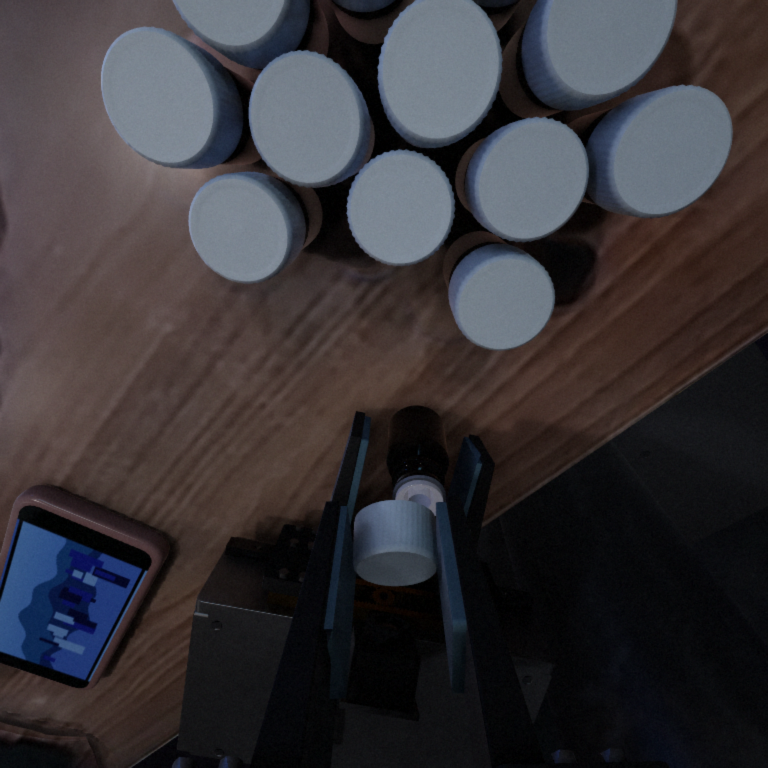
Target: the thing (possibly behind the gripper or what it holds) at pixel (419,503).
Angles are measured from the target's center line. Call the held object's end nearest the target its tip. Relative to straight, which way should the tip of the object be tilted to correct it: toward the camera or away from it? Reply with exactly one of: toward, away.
away

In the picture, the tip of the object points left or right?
left

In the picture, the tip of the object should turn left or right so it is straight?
right

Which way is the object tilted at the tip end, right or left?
Left

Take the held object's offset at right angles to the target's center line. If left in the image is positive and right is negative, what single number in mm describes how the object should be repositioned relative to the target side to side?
-8.4 mm
